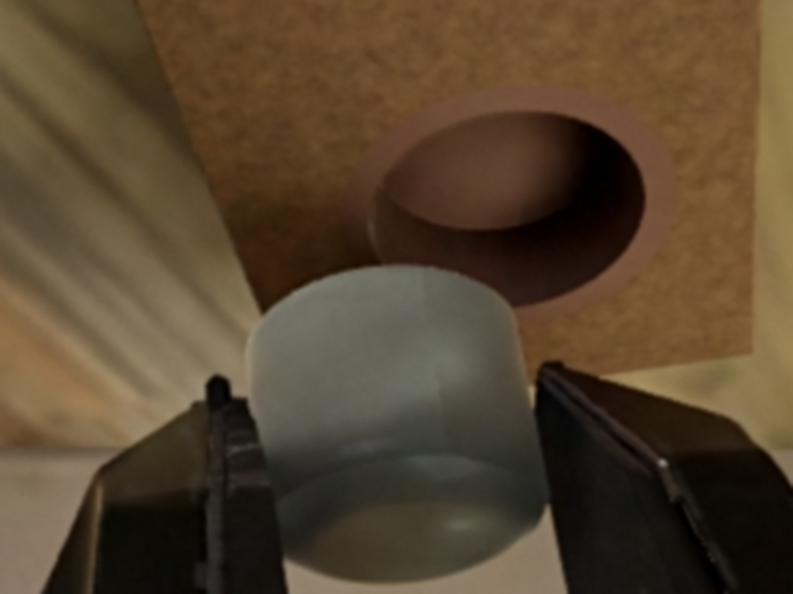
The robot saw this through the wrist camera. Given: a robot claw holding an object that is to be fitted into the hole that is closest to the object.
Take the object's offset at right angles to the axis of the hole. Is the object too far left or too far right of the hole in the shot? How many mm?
Left, 11.2 mm
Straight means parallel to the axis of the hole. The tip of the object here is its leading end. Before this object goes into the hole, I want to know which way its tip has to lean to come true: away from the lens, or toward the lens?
Away from the lens
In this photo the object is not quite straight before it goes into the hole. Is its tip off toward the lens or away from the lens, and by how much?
Toward the lens, 8°
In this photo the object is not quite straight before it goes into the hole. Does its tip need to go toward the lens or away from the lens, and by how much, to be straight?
Away from the lens, 8°
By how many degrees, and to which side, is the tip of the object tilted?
3° to the left
